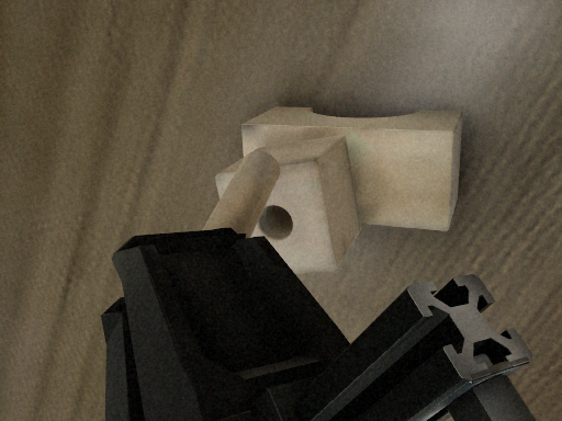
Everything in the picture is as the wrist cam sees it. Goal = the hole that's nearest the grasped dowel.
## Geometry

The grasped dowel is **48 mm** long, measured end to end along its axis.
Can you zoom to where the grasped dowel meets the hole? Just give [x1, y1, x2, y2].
[90, 0, 410, 320]
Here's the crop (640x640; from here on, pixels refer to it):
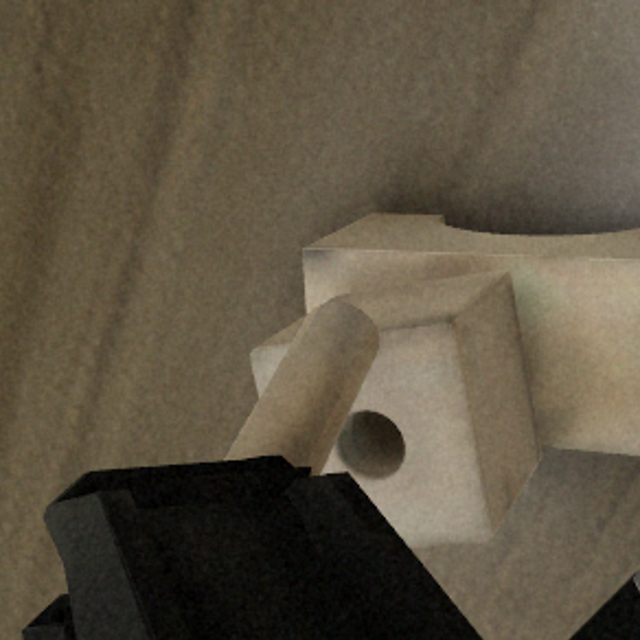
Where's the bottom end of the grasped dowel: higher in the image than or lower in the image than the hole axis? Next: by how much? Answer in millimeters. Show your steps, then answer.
Leading end at x=342, y=334, hole at x=369, y=446
Gap along the axis ≈ 10.6 mm
Pushed straight in, it lands at x=374, y=311
Its miss has a component of 135.2 px toward the top of the picture
Scale that way ≈ 7.41 px/mm
Offset = 135.2 / 7.41 = 18.2 mm
Answer: 18.2 mm higher
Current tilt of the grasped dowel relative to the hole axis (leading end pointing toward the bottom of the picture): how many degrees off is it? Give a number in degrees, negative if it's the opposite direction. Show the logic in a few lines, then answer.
Leading end at x=342, y=334
20 mm back along its center line: x=289, y=435
If it were straight, that would be at x=269, y=386
The difference has a component of 50.6 px toward the bottom of the picture
At about 9.07 px/mm, that's 50.6 / 9.07 = 5.6 mm
Its rear end leans asin(5.6 / 20) = 16° that way, so its leading end points toward the top of the picture
Answer: -16
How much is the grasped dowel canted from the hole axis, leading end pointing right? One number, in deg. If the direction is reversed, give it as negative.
-5
